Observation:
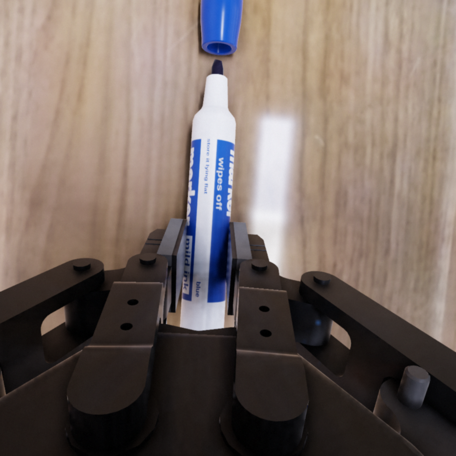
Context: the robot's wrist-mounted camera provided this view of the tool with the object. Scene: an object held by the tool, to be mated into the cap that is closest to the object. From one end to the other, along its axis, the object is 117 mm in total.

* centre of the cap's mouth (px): x=219, y=48
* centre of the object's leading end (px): x=216, y=57
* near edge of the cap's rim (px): x=219, y=43
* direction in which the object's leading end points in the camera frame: [0.06, -1.00, 0.01]
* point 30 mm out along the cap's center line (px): x=215, y=118
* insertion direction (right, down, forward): [0.06, -1.00, -0.06]
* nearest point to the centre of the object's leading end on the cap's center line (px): x=218, y=63
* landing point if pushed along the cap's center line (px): x=217, y=42
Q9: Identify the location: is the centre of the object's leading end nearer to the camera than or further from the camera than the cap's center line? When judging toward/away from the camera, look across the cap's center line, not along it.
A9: nearer
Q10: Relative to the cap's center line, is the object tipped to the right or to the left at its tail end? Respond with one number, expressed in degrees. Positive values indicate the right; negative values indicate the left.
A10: 0
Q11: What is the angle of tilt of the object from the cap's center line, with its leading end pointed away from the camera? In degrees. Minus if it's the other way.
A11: 4
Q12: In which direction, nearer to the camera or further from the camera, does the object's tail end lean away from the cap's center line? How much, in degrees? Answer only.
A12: 4° nearer
